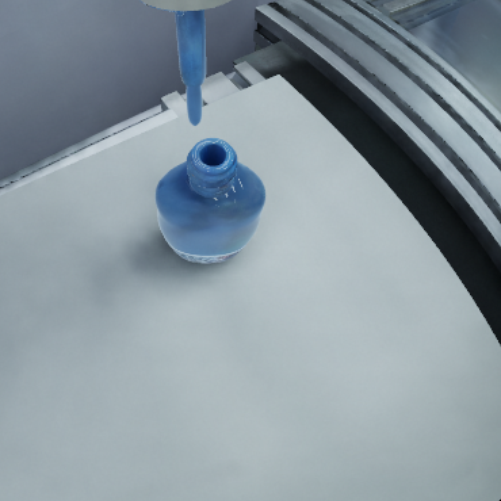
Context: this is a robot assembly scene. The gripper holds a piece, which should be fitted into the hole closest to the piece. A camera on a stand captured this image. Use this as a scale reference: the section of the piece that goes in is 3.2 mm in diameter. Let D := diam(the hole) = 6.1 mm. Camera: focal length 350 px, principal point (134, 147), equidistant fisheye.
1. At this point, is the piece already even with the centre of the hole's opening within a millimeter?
No
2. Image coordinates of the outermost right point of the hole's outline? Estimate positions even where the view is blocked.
(225, 154)
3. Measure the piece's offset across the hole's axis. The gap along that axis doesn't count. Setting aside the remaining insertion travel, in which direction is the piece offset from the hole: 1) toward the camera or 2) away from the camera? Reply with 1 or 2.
2
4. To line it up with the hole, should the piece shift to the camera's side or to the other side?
the camera's side
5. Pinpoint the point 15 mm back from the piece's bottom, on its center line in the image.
(193, 73)
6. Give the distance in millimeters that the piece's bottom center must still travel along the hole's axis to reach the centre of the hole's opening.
10.2 mm
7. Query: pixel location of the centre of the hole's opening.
(212, 154)
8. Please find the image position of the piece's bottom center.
(195, 123)
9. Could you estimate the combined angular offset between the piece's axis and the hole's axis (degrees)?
2°
